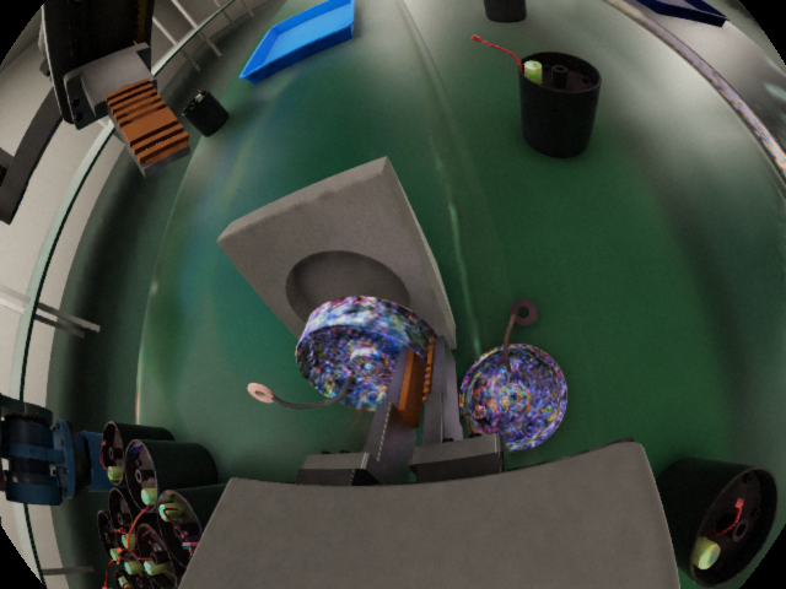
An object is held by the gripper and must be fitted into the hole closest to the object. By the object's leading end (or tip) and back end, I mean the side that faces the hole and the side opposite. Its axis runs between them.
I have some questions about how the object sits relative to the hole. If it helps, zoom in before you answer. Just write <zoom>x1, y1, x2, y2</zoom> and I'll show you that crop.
<zoom>270, 120, 600, 450</zoom>
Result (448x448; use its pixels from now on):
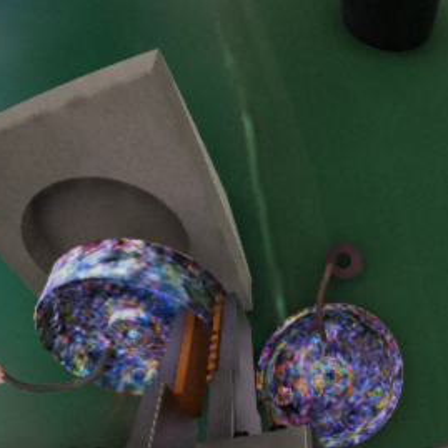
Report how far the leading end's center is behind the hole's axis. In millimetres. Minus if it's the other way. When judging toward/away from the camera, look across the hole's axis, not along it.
-6.3
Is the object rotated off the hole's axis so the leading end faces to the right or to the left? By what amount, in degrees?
right, 5 degrees
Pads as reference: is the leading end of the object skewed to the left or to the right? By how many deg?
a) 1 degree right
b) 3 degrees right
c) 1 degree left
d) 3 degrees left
b
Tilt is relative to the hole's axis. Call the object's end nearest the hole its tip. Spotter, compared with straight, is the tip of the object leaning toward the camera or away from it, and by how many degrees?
Away from the camera, 4°
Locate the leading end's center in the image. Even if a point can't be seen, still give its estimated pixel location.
[138, 307]
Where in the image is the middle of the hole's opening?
[103, 247]
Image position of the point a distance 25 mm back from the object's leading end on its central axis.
[125, 358]
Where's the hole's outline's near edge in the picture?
[114, 179]
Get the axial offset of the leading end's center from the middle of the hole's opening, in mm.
33.8 mm
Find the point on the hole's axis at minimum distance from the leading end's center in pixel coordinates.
[88, 306]
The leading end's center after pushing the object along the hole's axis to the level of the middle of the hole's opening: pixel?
[148, 247]
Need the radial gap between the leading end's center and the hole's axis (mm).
20.9 mm
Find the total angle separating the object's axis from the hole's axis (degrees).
6 degrees
